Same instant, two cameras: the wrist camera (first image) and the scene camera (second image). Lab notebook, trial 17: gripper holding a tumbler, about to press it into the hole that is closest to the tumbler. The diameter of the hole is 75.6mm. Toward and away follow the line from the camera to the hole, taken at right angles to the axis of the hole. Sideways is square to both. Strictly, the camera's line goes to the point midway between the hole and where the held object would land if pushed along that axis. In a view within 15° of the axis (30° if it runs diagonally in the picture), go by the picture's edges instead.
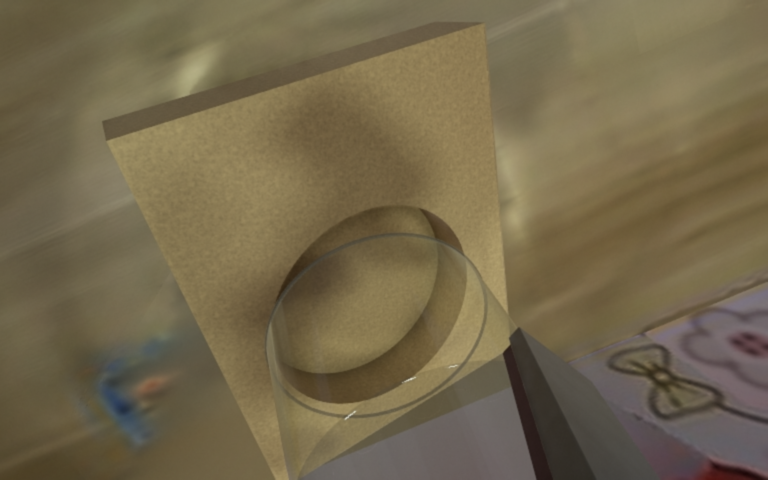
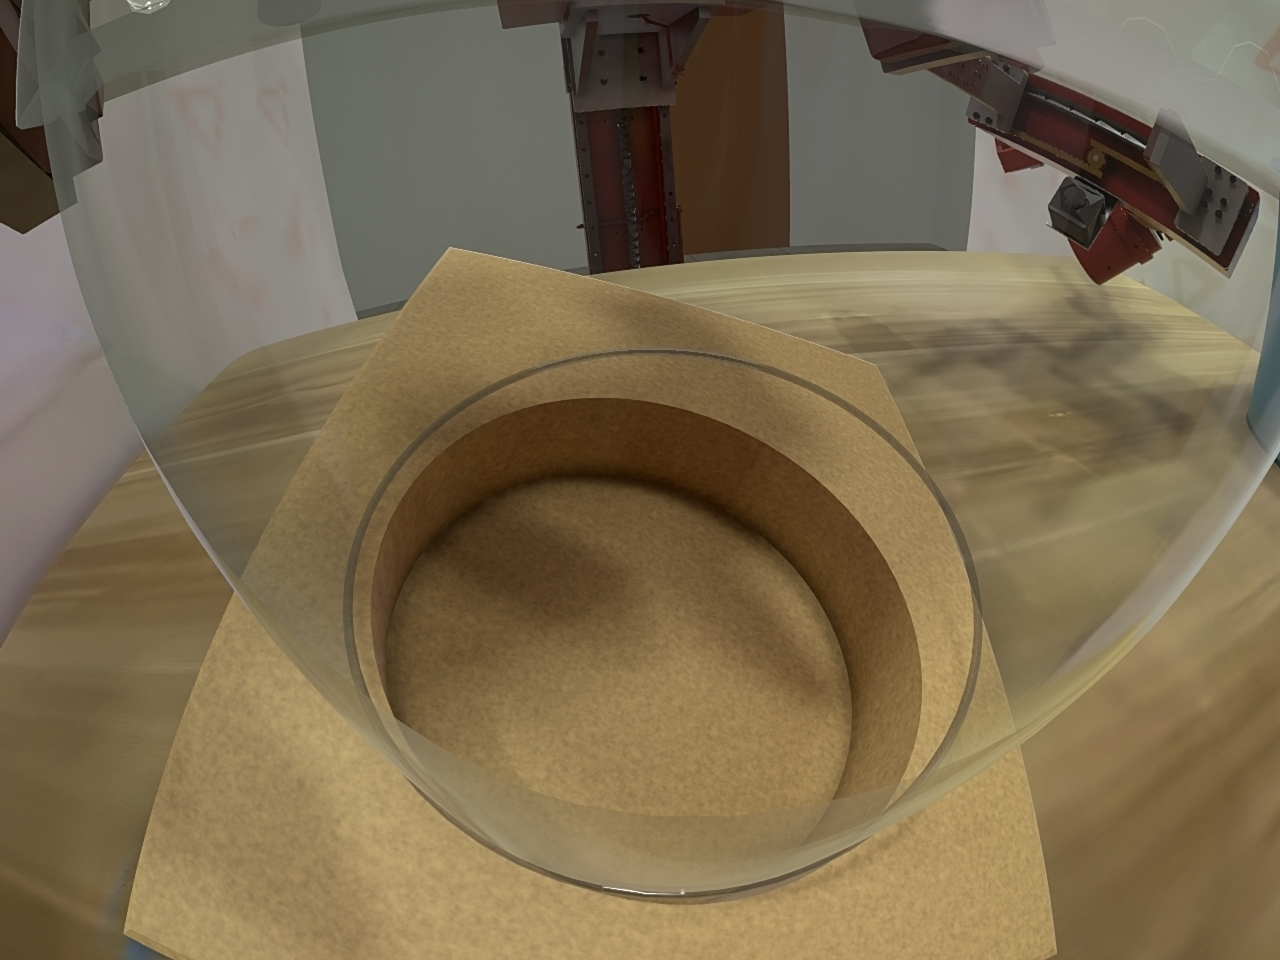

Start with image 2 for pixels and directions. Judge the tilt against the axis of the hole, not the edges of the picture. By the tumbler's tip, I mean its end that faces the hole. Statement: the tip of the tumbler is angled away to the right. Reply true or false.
true

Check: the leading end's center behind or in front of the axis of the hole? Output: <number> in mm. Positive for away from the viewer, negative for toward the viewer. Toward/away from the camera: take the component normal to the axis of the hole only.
-2.6

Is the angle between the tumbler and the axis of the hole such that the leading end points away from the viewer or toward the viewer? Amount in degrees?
Away, 7.6 degrees

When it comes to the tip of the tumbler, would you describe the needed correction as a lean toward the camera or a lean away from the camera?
Toward

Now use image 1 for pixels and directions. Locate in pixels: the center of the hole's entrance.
[378, 310]

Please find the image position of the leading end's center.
[381, 333]

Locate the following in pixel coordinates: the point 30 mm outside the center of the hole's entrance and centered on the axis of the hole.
[427, 358]

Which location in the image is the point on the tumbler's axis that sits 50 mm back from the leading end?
[437, 466]

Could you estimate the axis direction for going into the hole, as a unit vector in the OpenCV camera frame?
[-0.49, -0.36, 0.79]

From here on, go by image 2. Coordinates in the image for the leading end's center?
[672, 543]

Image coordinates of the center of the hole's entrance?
[682, 593]

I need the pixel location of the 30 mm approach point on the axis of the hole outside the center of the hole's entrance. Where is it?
[789, 417]

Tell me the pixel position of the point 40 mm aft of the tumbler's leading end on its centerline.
[711, 171]

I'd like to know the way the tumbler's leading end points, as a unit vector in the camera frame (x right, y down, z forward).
[-0.03, 0.68, 0.73]

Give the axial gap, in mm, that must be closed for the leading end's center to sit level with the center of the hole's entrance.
10.2 mm

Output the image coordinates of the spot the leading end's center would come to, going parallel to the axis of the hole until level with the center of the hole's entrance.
[645, 591]

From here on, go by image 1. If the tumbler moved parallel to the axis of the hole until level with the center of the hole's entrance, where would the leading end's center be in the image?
[367, 318]
